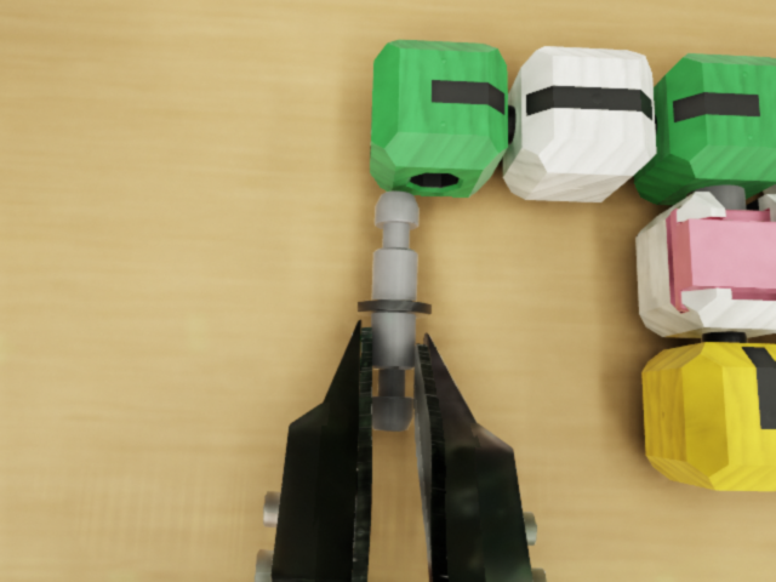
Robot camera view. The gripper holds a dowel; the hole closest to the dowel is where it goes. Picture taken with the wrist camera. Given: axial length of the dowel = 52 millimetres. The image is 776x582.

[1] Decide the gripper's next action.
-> Move the dowel 8.3 mm right and 2.0 mm closer to the camera. Then guide it straight in.
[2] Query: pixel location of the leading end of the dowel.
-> (397, 195)
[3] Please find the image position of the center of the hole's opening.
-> (434, 182)
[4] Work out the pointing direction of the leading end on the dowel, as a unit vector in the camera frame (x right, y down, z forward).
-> [0.03, -0.99, 0.15]
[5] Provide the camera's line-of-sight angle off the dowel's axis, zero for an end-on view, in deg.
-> 73 degrees
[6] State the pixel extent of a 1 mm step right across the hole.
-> 4.5
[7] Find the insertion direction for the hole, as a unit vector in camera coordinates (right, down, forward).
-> [0.03, -0.99, 0.15]
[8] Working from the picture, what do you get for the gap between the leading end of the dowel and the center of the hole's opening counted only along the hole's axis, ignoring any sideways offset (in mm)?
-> 2.6 mm
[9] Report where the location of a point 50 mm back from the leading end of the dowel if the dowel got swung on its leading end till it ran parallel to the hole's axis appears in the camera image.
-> (391, 420)
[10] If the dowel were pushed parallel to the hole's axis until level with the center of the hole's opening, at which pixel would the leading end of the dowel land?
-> (397, 184)
